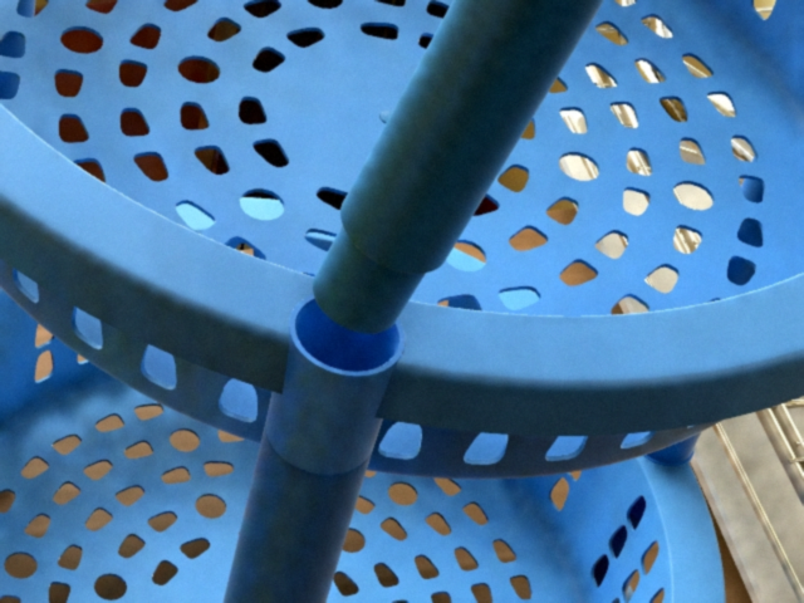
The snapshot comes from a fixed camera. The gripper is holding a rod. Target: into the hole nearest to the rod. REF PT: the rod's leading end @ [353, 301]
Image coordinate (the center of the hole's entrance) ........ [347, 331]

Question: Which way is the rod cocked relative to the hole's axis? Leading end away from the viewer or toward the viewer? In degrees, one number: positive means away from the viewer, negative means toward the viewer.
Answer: -5.5
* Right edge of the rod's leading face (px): [395, 320]
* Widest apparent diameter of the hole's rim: 103 px
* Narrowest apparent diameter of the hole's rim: 73 px
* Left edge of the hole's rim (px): [297, 318]
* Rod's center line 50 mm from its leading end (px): [469, 101]
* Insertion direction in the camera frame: [-0.20, 0.69, 0.70]
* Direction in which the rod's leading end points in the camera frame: [-0.41, 0.68, 0.61]
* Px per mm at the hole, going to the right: 5.3
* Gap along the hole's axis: 7.9 mm
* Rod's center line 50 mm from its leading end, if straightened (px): [409, 96]
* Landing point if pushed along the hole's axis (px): [346, 330]
